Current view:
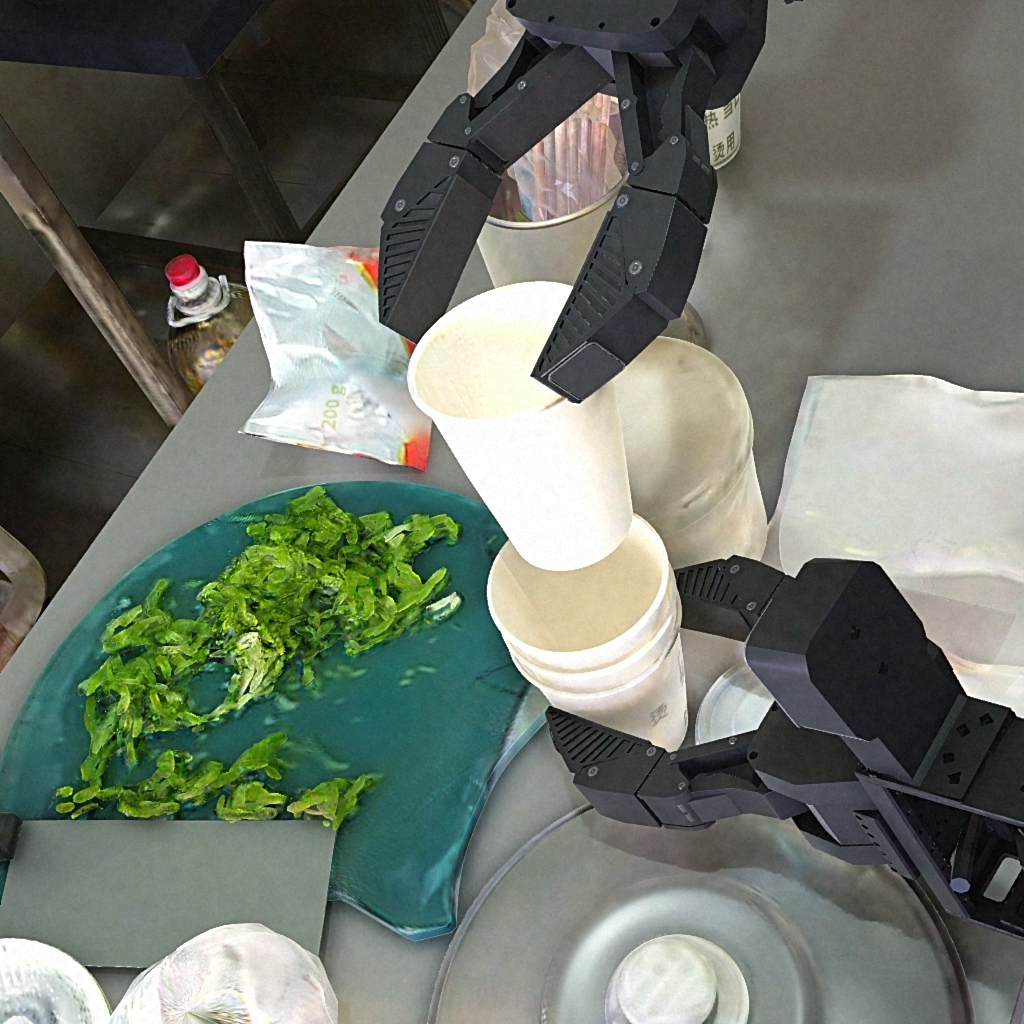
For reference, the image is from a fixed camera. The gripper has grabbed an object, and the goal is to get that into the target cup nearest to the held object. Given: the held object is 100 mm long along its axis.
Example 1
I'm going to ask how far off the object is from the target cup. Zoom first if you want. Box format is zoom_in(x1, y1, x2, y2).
zoom_in(270, 190, 780, 700)
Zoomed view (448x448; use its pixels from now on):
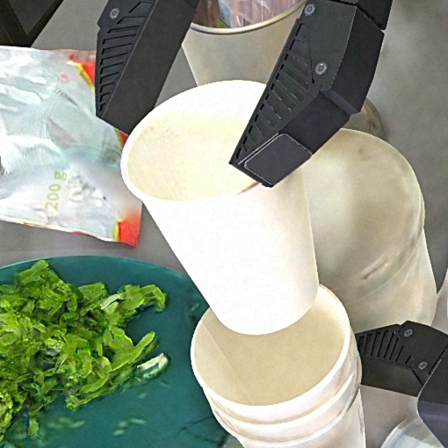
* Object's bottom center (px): (266, 293)
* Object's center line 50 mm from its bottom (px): (238, 220)
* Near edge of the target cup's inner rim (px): (294, 399)
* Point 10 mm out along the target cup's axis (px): (264, 328)
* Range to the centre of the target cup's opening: 62.2 cm
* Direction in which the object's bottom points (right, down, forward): [0.28, 0.67, 0.69]
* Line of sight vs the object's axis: 45°
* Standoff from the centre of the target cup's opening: 18.8 mm
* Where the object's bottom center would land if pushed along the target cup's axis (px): (275, 315)
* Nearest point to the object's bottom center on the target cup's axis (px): (259, 317)
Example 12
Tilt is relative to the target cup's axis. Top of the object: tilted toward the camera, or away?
Away
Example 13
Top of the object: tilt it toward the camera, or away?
Toward
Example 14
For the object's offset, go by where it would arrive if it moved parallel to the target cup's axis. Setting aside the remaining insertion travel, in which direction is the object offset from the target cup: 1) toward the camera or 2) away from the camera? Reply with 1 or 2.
2
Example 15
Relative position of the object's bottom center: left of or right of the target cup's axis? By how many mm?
Right, 7.5 mm
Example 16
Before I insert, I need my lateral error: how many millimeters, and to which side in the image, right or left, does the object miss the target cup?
7.5 mm, right
